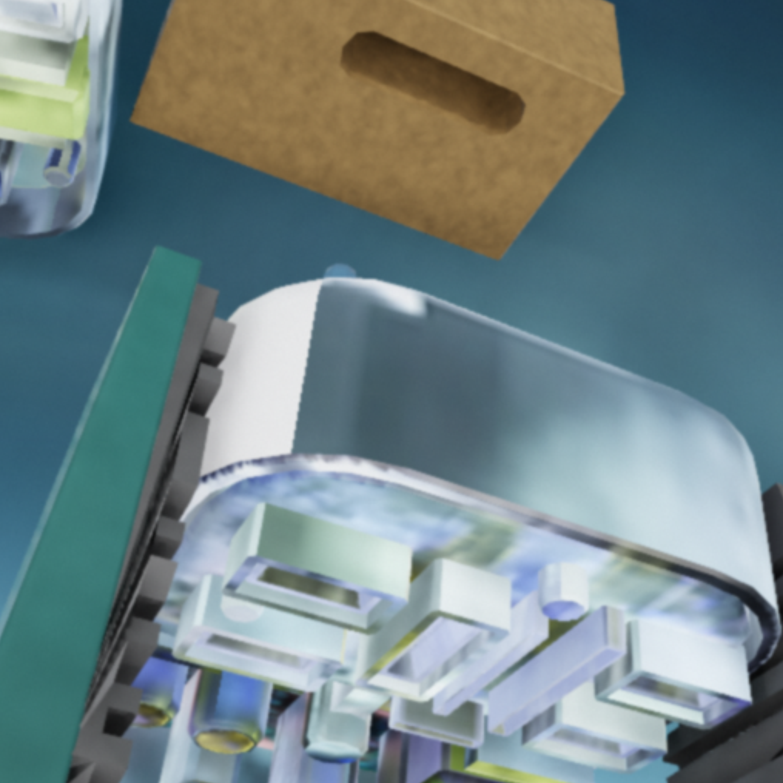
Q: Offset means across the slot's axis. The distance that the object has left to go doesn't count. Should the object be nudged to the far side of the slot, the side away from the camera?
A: No

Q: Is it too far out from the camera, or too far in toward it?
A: Too far out from the camera, 19.1 mm.

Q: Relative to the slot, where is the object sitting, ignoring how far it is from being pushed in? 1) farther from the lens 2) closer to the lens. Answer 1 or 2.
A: 1

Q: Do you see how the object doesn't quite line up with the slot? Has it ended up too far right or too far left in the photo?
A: It's ended up too far left.
